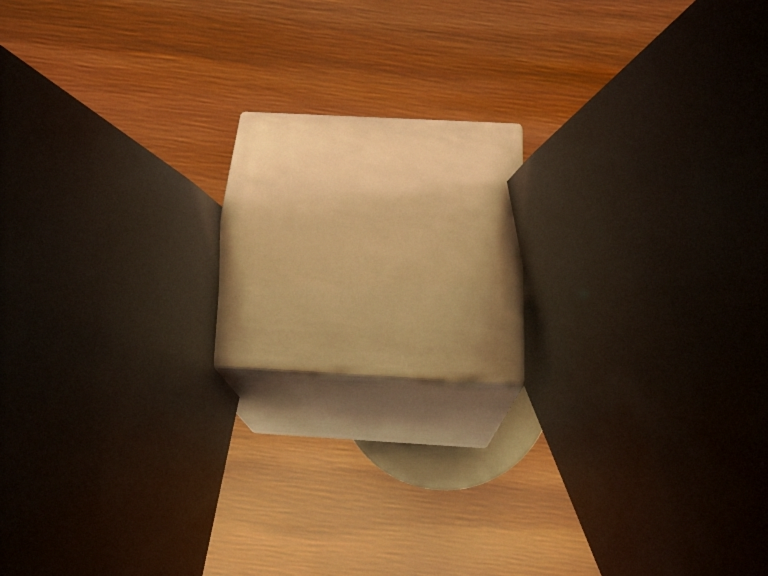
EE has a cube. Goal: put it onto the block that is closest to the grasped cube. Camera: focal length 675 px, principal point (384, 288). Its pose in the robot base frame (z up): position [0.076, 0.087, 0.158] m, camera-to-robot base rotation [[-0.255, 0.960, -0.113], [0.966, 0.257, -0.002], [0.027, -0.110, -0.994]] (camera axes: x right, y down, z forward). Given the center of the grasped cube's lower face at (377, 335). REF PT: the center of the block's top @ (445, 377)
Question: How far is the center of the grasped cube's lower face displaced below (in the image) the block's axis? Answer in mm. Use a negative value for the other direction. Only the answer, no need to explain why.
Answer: -5.8

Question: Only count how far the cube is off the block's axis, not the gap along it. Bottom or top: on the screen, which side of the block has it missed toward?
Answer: top

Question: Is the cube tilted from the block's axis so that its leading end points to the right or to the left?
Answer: Right

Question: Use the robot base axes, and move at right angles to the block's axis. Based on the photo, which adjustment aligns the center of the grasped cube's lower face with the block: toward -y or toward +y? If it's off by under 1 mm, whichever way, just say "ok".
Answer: +y

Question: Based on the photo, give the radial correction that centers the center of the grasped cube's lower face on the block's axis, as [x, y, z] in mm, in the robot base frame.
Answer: [3.1, 11.0, 0.0]

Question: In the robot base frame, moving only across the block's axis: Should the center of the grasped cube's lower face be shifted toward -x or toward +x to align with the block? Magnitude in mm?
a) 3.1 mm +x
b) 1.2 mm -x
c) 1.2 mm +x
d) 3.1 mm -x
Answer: a

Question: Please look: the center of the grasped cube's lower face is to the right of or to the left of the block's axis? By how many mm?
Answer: 9.9 mm left

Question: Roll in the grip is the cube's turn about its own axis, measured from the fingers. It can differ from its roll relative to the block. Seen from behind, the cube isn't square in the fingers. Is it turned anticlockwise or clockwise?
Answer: clockwise

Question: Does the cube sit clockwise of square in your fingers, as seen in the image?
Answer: Yes

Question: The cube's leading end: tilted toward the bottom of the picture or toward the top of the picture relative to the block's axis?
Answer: Down

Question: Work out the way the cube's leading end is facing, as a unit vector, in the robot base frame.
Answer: [0.28, 0.12, -0.95]

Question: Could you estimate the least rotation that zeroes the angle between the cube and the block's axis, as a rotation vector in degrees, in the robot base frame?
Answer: [-7, 16, 0]

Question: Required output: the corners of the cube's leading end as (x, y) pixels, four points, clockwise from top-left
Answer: (280, 236), (490, 247), (488, 449), (251, 433)

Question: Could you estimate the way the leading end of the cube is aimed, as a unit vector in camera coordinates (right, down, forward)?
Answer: [0.02, 0.40, 0.91]

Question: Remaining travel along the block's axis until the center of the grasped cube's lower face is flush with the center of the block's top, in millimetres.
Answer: Unclear from nearly end-on: about 0 to 11 mm. A side view would settle it.

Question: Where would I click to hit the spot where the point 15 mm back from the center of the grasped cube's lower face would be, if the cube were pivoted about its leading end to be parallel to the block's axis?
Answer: (379, 330)

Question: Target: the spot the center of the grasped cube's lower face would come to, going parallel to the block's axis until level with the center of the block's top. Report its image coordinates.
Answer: (376, 336)
